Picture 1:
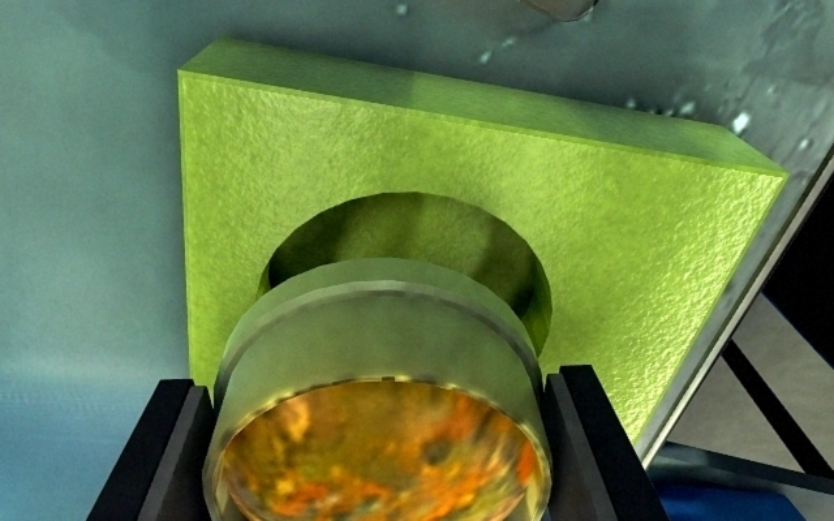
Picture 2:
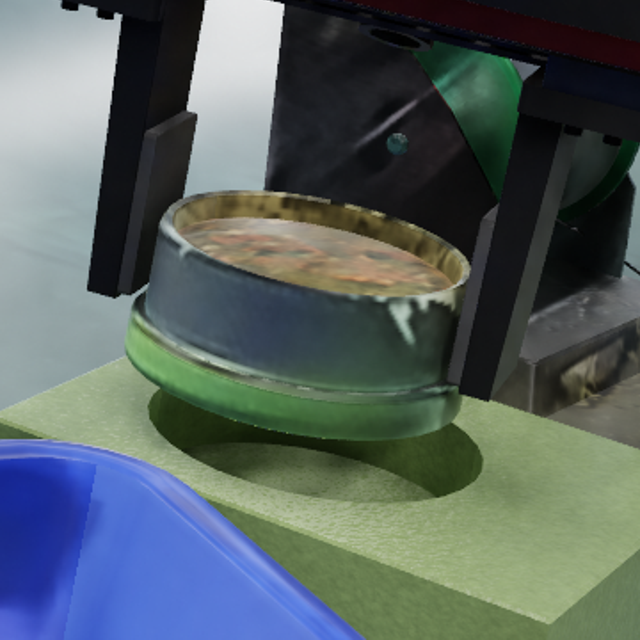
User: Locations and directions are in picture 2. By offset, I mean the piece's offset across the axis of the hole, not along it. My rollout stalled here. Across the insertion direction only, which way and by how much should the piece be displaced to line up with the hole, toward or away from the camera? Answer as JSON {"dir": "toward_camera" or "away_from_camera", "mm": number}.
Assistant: {"dir": "away_from_camera", "mm": 5.5}
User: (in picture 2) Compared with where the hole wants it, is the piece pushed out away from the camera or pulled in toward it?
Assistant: Pulled in
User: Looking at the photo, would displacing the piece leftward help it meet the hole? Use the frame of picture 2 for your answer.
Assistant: No
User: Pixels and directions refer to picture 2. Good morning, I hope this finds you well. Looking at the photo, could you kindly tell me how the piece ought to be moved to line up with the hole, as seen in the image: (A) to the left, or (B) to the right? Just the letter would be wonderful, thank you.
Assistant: B
